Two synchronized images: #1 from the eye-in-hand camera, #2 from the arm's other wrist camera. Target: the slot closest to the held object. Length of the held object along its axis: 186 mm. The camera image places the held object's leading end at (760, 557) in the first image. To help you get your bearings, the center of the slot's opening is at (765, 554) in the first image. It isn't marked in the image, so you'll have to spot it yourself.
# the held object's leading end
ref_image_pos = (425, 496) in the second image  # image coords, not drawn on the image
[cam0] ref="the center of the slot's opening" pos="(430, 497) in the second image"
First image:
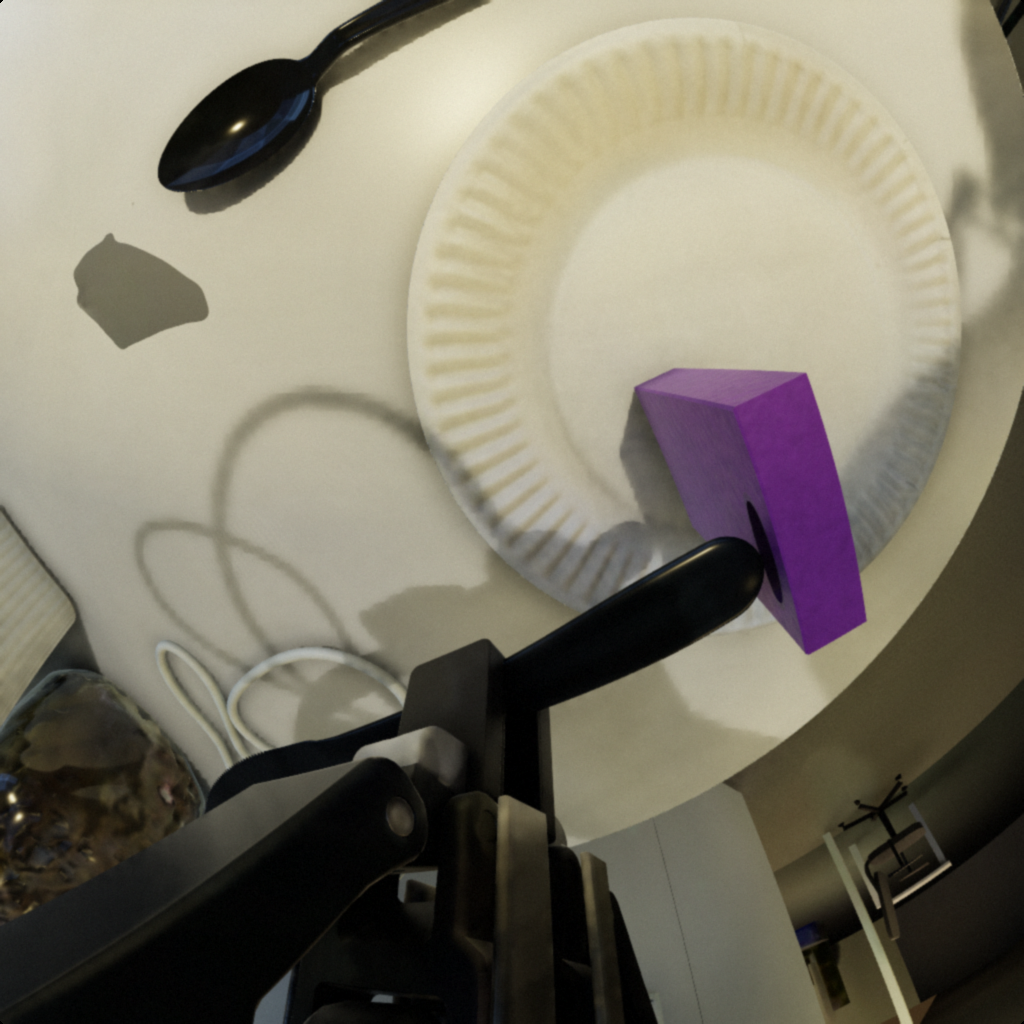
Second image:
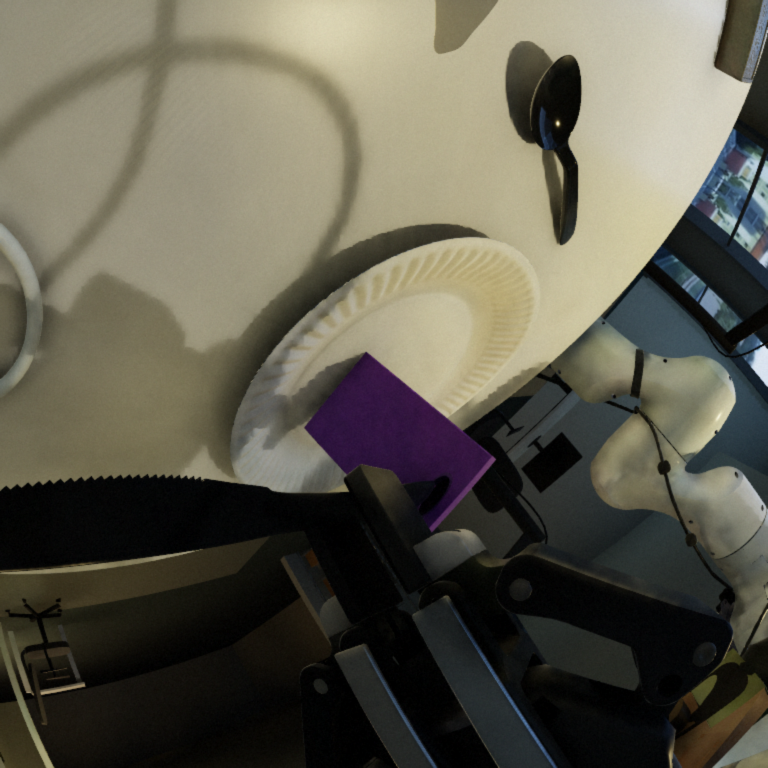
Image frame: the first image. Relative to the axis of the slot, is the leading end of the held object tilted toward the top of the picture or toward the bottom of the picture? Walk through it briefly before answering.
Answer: Leading end at (760, 557)
50 mm back along its center line: (554, 672)
If it were straight, that would be at (546, 655)
The difference has a component of 18.4 px toward the bottom of the picture
At about 4.6 px/mm, that's 18.4 / 4.6 = 4.0 mm
Its rear end leans asin(4.0 / 50) = 5° that way, so its leading end points toward the top of the picture
=> Up
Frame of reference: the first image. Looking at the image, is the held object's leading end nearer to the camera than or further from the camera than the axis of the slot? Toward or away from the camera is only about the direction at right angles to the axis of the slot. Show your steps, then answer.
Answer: The first image: leading end at (760, 557), slot at (765, 554)
The second image: leading end at (425, 496), slot at (430, 497)
Let g be the gap along the axis, d the offset away from the first image's camera, and s the offset downward in the first image
s ≈ 0.0 mm
In the first image it looks 1.4 mm out along the axis: 0.97 g + 0.25 d = 1.4
In the second image it looks 2.0 mm out along the axis: 0.27 g + 0.95 d + 0.16 s = 2.0
Solving: g = 1.0 mm, d = 1.8 mm
=> Further
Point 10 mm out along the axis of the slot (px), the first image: (724, 575)
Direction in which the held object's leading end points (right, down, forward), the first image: [0.85, -0.50, -0.16]
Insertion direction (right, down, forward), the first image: [0.89, -0.42, -0.17]
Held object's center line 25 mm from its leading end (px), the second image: (406, 499)
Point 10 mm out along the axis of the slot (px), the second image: (424, 496)
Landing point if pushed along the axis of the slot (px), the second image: (426, 496)
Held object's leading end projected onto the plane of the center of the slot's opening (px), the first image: (764, 555)
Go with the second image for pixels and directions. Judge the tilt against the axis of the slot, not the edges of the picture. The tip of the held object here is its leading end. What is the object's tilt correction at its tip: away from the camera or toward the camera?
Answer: The tip needs 2° away from the camera.
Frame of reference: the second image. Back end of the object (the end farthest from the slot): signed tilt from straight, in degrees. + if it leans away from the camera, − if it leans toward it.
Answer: 2°
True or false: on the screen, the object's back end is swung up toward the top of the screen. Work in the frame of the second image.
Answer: False
